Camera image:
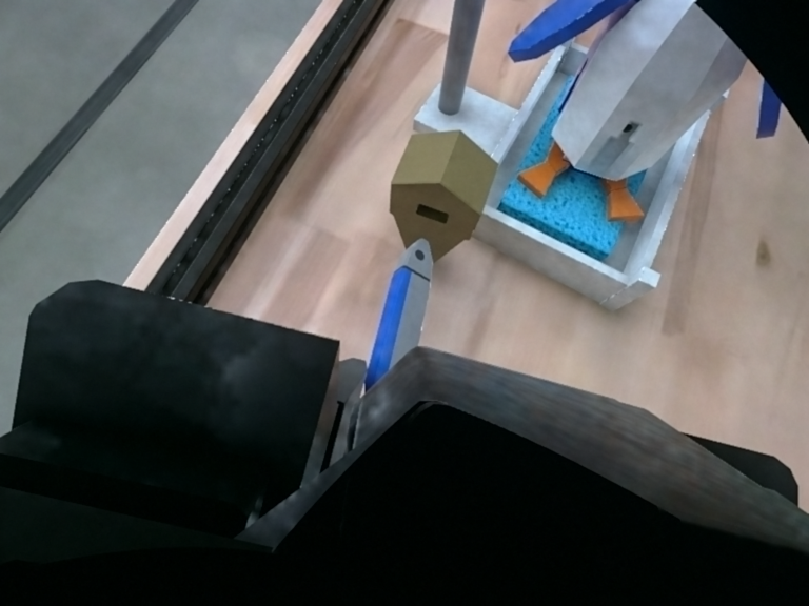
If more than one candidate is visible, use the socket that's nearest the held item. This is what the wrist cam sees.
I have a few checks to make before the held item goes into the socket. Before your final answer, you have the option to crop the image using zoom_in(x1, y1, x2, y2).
zoom_in(270, 140, 480, 350)
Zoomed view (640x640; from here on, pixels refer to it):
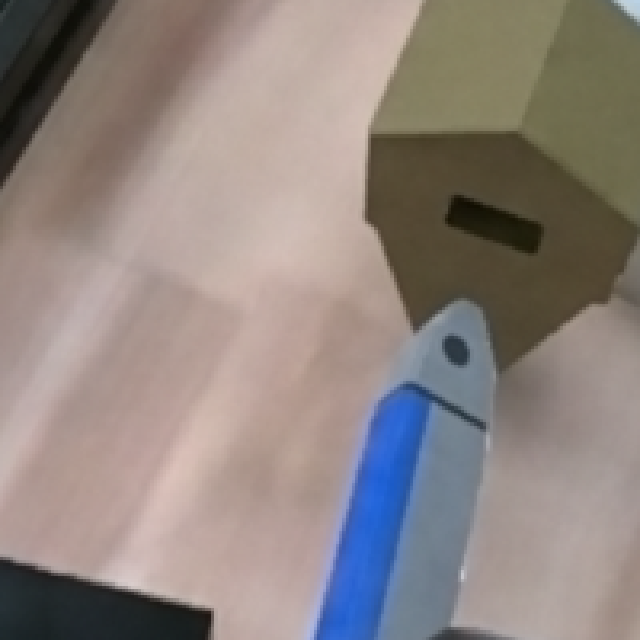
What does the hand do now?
Tilt the held item's back end 6° left and 12° to the far side, pivoting on its leading end. Turn it 27° counterclockwise, as seen from its back end. Move the held item 5.7 mm to the far side. Then slide it straight in.
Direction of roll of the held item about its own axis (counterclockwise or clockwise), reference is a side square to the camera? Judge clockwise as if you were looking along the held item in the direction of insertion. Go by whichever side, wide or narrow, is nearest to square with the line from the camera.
Clockwise
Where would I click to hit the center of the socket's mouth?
(493, 224)
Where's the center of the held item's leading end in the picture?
(457, 313)
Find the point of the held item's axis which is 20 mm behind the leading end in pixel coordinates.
(425, 454)
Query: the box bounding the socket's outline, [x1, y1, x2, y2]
[443, 191, 546, 256]
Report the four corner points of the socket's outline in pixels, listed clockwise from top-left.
(448, 191), (546, 225), (535, 256), (443, 224)
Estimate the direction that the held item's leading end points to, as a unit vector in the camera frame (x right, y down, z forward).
[0.20, -0.85, 0.50]
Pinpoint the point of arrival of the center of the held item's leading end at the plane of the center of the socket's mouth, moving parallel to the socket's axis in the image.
(501, 200)
